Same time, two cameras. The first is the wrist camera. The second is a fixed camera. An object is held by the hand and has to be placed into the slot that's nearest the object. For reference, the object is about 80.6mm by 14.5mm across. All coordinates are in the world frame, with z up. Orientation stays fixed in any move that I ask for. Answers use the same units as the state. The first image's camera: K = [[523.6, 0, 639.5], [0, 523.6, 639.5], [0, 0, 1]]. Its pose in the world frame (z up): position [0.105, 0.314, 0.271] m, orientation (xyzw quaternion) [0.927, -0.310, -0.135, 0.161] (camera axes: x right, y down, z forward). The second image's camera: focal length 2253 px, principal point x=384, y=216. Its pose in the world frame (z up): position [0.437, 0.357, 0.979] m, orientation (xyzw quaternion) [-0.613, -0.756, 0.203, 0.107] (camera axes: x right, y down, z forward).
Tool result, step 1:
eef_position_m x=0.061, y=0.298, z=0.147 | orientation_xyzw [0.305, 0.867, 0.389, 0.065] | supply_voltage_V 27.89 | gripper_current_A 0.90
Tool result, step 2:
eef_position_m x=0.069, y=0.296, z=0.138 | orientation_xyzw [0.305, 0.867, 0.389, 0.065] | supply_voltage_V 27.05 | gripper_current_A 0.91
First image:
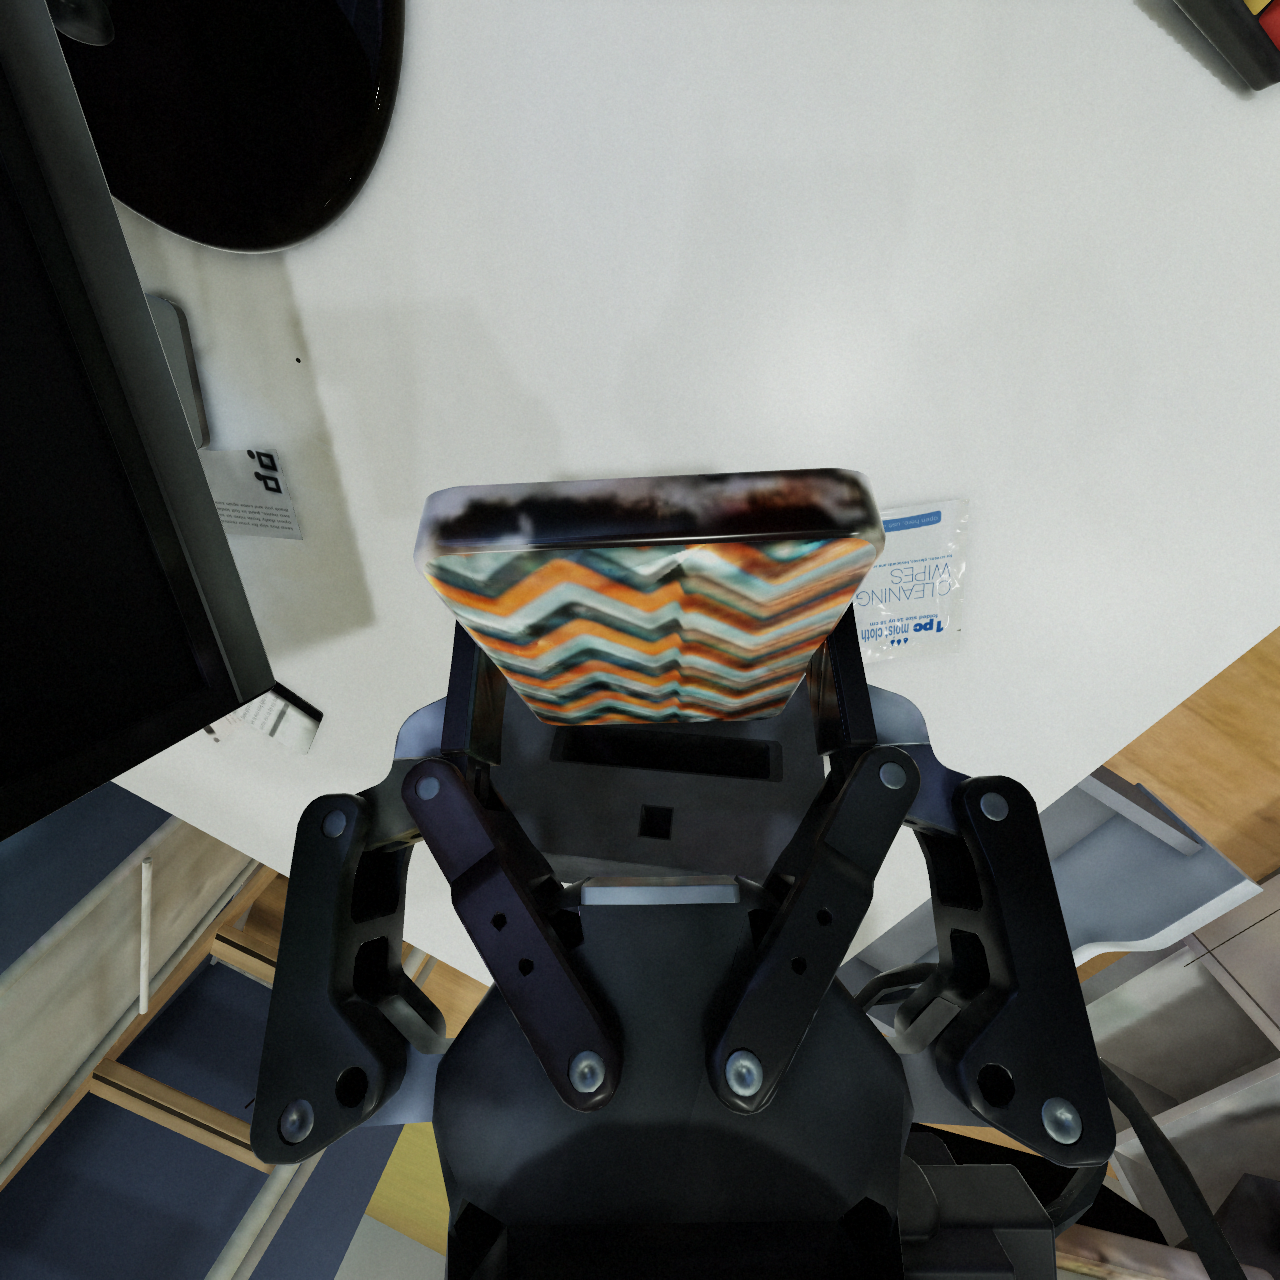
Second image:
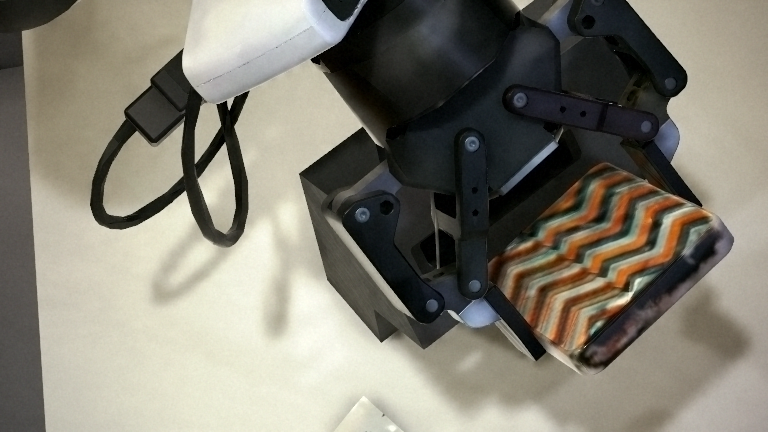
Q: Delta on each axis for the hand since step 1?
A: x=0.008, y=-0.002, z=-0.009
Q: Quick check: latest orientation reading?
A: [0.305, 0.867, 0.389, 0.065]
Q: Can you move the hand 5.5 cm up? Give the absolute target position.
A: x=0.069, y=0.296, z=0.193
